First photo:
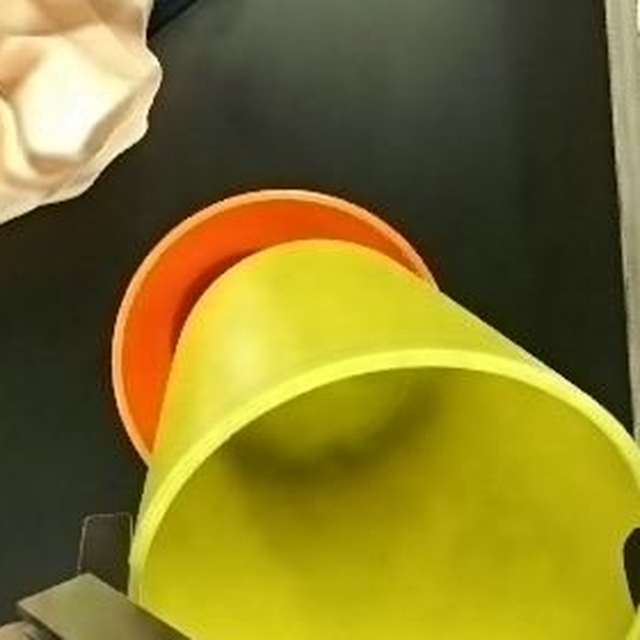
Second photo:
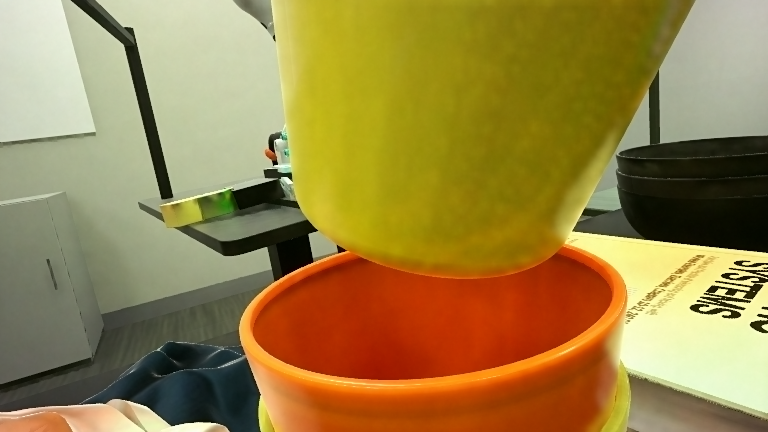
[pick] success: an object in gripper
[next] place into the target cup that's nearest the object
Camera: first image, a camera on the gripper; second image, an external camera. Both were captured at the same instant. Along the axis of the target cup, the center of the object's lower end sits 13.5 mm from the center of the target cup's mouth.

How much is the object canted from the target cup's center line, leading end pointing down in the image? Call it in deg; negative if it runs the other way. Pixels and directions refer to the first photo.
-20

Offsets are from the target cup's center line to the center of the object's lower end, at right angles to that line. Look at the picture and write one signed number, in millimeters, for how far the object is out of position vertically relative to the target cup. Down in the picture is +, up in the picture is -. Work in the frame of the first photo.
-1.4 mm

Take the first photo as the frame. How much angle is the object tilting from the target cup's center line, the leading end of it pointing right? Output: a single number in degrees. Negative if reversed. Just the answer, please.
-4

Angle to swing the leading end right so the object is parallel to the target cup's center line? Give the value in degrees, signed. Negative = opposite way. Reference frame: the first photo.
+4
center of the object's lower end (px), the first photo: (306, 360)
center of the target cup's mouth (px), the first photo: (282, 362)
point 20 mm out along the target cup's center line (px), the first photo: (289, 369)
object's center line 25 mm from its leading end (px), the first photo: (327, 413)
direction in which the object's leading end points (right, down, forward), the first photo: [-0.07, -0.41, 0.91]
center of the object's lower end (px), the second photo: (426, 216)
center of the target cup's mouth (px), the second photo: (422, 281)
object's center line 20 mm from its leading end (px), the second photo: (442, 126)
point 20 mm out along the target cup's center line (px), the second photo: (411, 190)
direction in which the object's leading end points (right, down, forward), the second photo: [-0.12, 0.89, 0.43]
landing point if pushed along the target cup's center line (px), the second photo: (433, 274)
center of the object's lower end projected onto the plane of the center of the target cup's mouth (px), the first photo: (301, 356)
